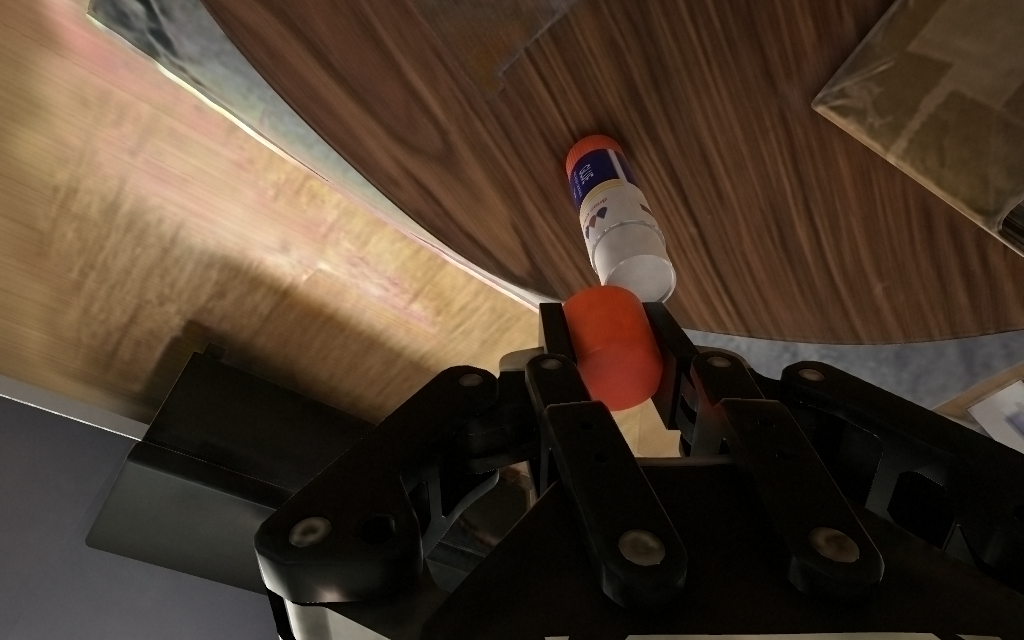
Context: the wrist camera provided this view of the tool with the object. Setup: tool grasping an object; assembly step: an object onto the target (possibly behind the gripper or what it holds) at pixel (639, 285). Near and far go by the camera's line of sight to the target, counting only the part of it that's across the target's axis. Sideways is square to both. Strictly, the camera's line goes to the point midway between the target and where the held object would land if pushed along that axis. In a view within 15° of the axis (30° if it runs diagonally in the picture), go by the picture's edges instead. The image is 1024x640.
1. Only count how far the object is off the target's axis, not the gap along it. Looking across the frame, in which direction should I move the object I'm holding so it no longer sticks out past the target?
To the right.
